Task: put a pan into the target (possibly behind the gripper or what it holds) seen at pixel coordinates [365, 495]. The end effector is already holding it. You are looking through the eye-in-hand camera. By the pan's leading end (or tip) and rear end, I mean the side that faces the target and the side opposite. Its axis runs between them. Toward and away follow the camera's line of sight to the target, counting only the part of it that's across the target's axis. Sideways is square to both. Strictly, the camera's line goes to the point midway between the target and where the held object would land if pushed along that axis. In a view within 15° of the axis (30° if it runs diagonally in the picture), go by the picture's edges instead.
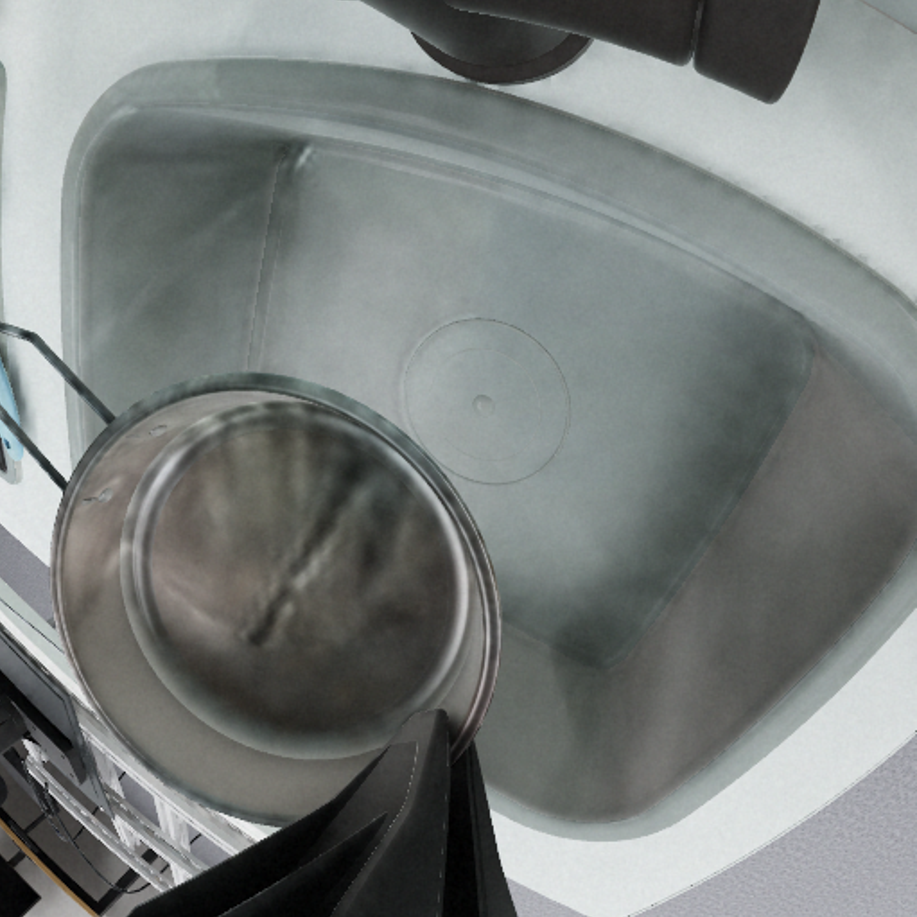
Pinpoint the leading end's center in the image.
[288, 588]
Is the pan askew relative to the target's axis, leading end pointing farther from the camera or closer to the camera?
farther
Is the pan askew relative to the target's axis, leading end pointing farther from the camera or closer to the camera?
farther
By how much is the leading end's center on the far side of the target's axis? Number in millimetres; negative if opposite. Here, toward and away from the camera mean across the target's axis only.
21.7
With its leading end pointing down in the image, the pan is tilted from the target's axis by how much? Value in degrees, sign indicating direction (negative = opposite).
0
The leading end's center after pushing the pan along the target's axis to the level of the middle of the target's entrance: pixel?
[329, 550]
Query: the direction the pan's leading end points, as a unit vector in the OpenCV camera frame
[0.24, -0.22, 0.95]
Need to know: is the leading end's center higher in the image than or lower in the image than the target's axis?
lower
